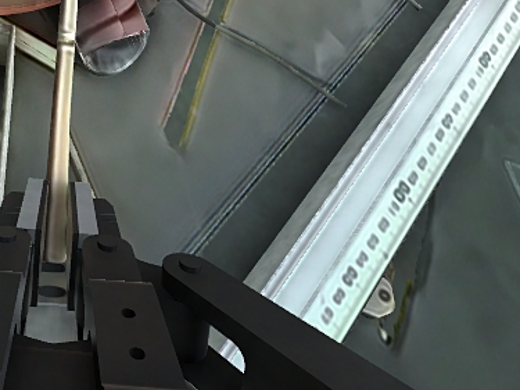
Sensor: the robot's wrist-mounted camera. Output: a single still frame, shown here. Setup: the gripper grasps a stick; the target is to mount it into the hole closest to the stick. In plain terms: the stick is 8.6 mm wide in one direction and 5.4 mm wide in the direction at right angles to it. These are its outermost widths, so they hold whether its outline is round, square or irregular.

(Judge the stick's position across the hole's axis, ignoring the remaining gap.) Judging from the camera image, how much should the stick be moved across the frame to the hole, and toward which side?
1.7 mm toward the left

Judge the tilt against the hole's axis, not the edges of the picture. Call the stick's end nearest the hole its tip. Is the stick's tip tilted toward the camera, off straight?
Yes.
